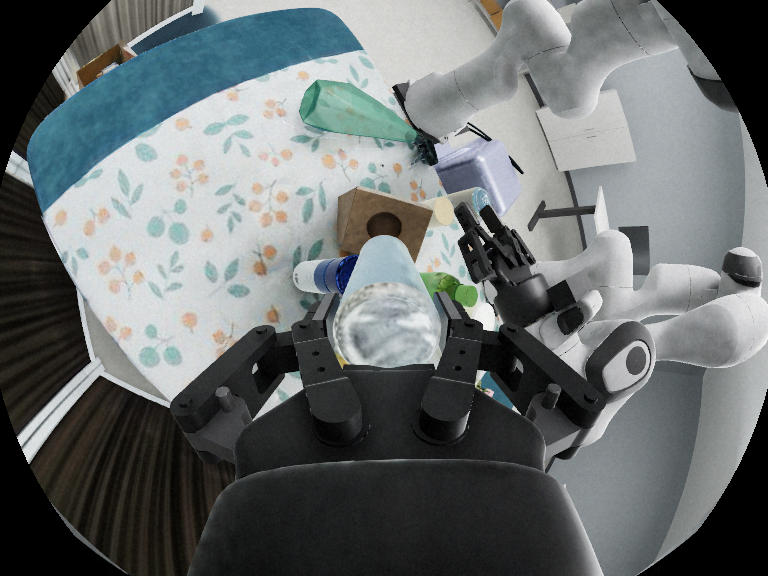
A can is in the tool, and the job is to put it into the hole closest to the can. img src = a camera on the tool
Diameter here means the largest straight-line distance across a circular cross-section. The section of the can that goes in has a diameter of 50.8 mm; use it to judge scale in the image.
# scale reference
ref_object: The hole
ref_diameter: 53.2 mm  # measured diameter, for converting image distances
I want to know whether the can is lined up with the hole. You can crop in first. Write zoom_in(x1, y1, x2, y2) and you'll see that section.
zoom_in(240, 130, 510, 400)
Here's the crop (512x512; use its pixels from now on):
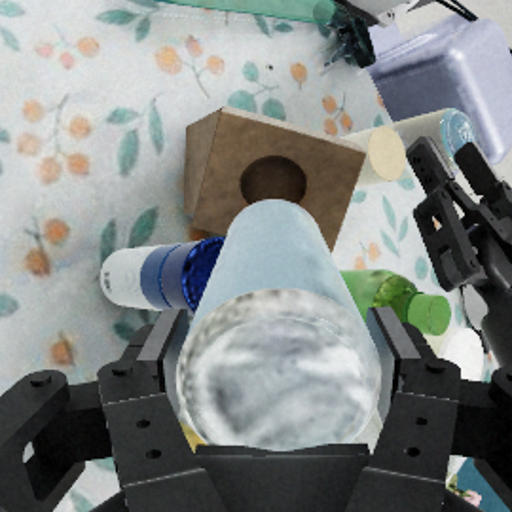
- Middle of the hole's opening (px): (273, 190)
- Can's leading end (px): (274, 246)
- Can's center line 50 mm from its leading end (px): (275, 276)
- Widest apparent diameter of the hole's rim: 71 px
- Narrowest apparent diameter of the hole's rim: 68 px
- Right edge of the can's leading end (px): (322, 246)
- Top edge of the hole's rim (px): (273, 155)
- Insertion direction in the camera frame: [-0.01, -0.44, 0.90]

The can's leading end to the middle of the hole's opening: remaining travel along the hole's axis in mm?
Unclear from nearly end-on: roughly 101 to 141 mm. A side view would help.
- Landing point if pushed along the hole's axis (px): (272, 189)
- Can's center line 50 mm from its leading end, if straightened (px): (274, 286)

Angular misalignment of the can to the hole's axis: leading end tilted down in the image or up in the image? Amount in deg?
Down, 6°

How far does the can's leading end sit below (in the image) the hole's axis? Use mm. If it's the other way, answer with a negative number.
0
